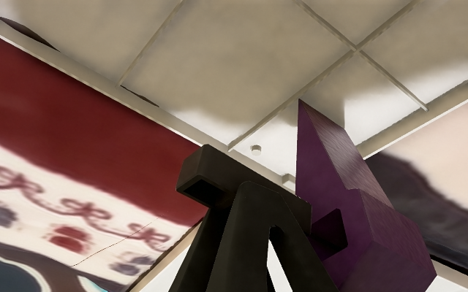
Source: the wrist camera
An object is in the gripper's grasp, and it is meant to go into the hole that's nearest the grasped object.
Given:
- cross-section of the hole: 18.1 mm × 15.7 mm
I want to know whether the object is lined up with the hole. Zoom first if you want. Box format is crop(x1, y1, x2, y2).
crop(110, 52, 350, 292)
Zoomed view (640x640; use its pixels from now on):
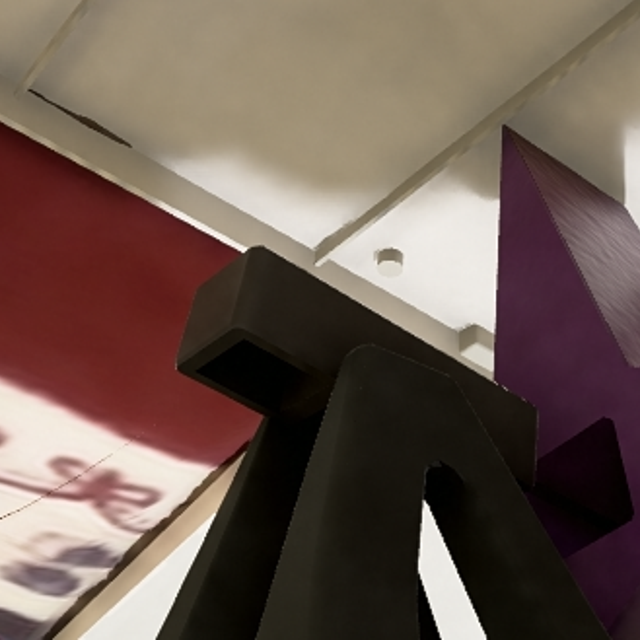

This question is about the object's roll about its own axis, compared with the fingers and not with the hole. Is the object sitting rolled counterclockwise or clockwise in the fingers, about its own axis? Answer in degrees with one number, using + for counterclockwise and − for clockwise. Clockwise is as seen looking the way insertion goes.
-8

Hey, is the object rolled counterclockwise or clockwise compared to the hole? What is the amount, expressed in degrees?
12° clockwise

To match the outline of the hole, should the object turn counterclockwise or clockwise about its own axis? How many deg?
12° counterclockwise

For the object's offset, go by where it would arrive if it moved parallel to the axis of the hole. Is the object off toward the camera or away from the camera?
away from the camera

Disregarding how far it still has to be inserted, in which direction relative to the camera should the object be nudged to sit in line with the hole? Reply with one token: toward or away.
toward

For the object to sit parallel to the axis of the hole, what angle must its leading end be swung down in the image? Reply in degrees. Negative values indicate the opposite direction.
-2

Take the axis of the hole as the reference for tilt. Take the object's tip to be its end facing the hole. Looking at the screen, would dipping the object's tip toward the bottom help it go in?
No

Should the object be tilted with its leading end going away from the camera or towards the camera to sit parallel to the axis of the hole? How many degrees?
0°

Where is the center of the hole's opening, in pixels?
[568, 495]

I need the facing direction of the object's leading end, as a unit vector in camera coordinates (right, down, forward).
[0.78, 0.48, 0.40]

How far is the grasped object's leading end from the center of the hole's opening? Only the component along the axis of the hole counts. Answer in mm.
9.1 mm

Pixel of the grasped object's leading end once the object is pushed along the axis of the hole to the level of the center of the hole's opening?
[552, 488]
